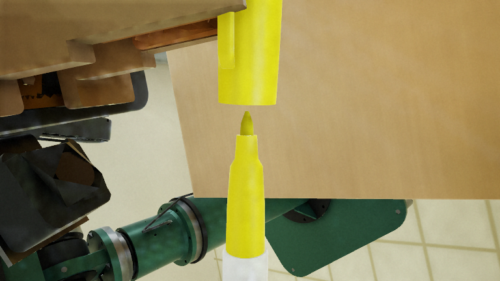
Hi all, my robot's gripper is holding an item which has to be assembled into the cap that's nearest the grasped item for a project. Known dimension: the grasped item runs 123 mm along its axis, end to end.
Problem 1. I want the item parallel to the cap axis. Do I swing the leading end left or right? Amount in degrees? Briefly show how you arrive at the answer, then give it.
Leading end at [247, 111]
30 mm back along its center line: [245, 226]
If it were straight, that would be at [243, 222]
The difference has a component of 2.2 px right
At about 3.77 px/mm, that's 2.2 / 3.77 = 0.6 mm
Its back end leans asin(0.6 / 30) = 1° that way, so its leading end points left
So: Right, 1 degree
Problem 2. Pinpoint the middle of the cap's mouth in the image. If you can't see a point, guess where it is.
[247, 102]
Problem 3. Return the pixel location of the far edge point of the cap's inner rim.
[247, 101]
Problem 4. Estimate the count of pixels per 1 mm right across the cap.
4.4
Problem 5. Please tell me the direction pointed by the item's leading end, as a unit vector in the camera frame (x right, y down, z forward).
[0.01, -0.99, -0.10]
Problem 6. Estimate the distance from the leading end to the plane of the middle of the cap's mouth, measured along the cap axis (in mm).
2.5 mm
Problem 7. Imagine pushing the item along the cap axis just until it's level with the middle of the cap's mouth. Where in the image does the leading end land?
[247, 101]
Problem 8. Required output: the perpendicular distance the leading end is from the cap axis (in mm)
6.1 mm
